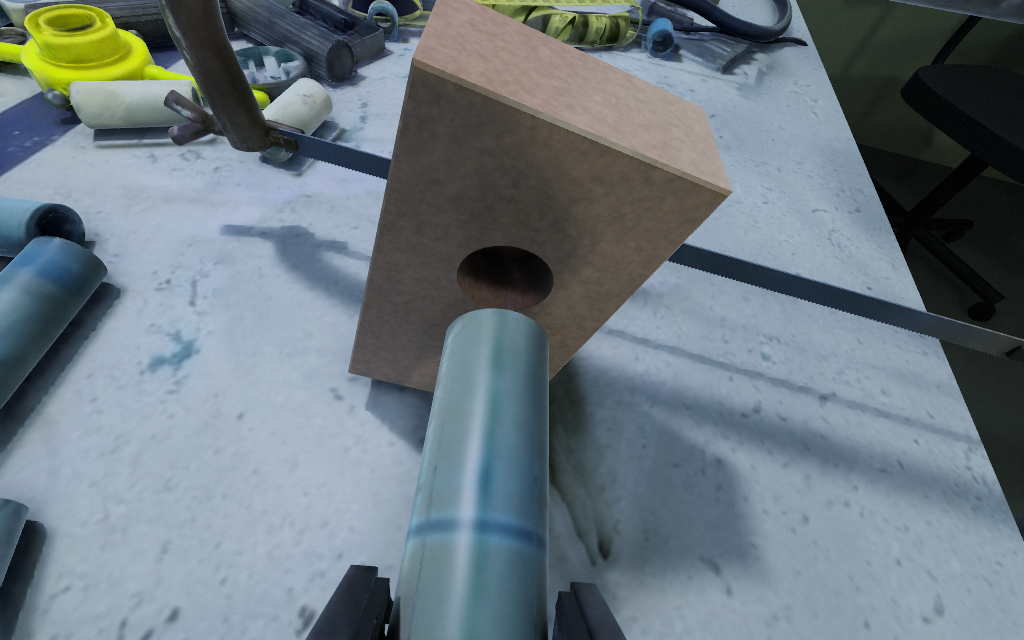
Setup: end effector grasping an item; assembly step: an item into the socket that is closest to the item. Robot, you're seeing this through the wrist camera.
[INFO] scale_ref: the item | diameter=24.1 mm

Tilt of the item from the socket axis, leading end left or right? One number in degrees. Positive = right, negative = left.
0
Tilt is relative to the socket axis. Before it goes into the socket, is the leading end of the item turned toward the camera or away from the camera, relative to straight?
away
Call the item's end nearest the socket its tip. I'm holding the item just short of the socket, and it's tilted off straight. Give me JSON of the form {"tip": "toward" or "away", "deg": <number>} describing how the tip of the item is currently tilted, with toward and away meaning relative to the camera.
{"tip": "away", "deg": 5}
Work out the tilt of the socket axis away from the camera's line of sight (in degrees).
49°
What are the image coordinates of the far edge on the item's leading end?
(494, 371)
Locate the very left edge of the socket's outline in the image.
(456, 276)
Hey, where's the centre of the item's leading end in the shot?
(497, 342)
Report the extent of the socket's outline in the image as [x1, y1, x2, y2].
[456, 245, 553, 310]
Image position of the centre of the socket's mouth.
(505, 281)
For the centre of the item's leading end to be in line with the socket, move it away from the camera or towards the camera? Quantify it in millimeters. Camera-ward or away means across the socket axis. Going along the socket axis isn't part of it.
away, 0.2 mm
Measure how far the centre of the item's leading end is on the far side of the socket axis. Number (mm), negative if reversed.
-0.2
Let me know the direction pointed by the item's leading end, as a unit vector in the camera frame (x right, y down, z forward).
[0.06, -0.75, 0.66]
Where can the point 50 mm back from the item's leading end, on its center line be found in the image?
(473, 582)
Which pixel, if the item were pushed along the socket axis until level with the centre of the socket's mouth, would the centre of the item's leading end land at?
(503, 280)
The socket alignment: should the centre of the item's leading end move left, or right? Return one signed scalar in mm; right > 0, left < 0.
0.5
